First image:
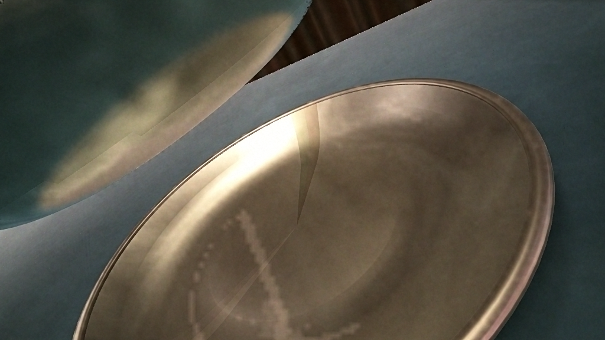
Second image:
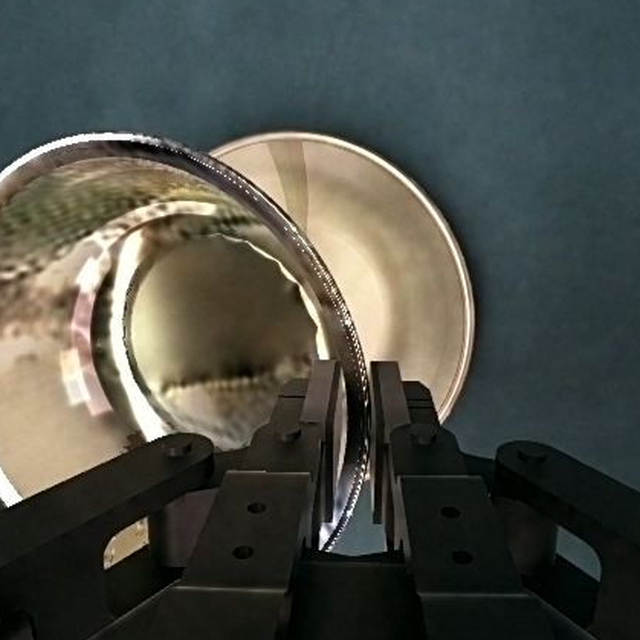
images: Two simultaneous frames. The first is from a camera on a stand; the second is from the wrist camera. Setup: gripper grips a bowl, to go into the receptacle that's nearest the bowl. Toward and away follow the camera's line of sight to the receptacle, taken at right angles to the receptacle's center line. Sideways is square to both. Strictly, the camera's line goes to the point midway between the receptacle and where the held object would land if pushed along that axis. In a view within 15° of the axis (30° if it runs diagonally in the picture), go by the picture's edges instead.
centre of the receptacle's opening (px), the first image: [276, 194]
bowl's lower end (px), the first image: [175, 103]
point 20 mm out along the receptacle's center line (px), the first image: [241, 140]
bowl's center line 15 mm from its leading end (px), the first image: [131, 52]
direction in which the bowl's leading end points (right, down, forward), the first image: [0.51, 0.71, 0.48]
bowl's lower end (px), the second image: [219, 344]
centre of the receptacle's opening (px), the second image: [288, 318]
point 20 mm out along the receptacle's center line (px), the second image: [267, 329]
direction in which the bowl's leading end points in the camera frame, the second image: [0.32, -0.21, 0.92]
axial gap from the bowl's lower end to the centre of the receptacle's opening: 36.9 mm
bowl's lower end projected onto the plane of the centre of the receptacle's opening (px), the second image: [264, 321]
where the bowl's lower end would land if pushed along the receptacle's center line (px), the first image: [248, 206]
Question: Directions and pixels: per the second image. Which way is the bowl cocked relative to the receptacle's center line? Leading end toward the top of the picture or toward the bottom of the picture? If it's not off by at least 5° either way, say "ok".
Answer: ok
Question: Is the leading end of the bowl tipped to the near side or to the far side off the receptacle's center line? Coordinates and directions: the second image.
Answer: near side
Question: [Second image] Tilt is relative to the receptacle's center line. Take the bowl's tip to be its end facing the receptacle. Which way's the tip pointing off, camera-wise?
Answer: Toward the camera.
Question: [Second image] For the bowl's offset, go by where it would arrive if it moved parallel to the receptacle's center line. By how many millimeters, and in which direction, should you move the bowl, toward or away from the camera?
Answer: 9.1 mm toward the camera
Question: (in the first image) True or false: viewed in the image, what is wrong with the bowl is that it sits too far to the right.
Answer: False
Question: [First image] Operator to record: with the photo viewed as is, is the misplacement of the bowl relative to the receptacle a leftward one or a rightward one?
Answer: Leftward
